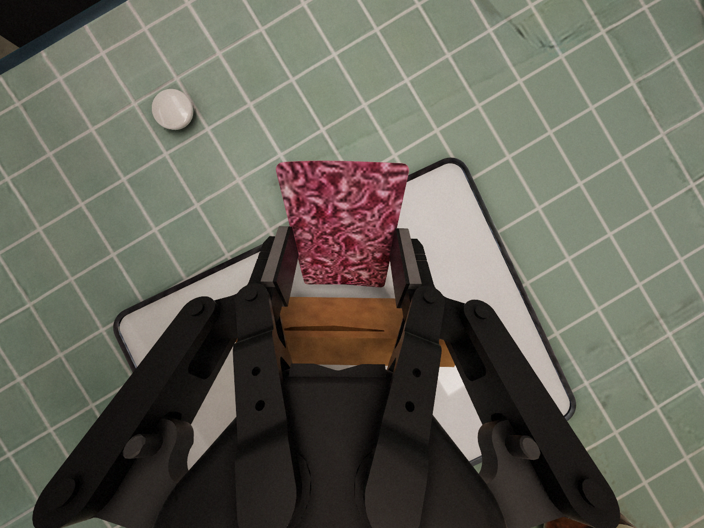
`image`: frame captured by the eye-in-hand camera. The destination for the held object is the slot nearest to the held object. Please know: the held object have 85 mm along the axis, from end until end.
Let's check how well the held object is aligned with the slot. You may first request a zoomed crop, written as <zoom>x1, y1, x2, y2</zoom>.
<zoom>190, 120, 490, 420</zoom>
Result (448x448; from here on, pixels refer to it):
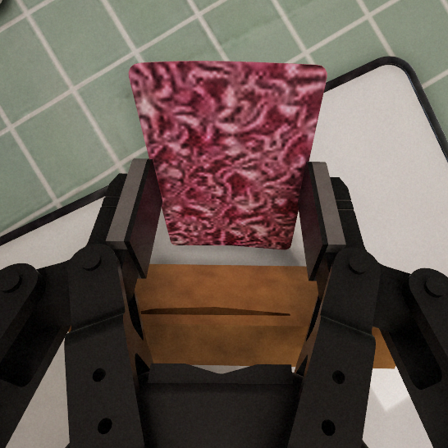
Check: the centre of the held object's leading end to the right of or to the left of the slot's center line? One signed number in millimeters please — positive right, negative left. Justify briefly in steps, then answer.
Leading end at (231,246), slot at (215,310)
Gap along the axis ≈ 5.9 mm
Pushed straight in, it lands at (231,256)
Its miss has a component of 17.4 px right
Scale that way ≈ 2.3 px/mm
Offset = 17.4 / 2.3 = 7.6 mm
Answer: 7.6
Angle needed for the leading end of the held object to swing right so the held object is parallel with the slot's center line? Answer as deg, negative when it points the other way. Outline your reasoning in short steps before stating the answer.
Leading end at (231,246)
50 mm back along its center line: (229,163)
If it were straight, that would be at (229,143)
The difference has a component of 1.0 px left
At about 2.65 px/mm, that's 1.0 / 2.65 = 0.4 mm
Its back end leans asin(0.4 / 50) = 0° that way
Answer: 0
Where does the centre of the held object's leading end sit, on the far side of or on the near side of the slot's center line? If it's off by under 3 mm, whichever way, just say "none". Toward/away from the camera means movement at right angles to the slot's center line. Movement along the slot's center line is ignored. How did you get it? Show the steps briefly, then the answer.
Leading end at (231,246), slot at (215,310)
Gap along the axis ≈ 5.9 mm
Pushed straight in, it lands at (231,256)
Its miss has a component of 52.7 px to the far side
Scale that way ≈ 1.54 px/mm
Offset = 52.7 / 1.54 = 34.2 mm
Answer: Far side
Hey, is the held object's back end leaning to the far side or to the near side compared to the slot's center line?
Near side
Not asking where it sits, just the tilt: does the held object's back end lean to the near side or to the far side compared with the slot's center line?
Near side
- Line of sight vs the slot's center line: 44°
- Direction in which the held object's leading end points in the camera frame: [-0.02, 0.67, 0.74]
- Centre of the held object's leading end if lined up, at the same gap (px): (214,299)
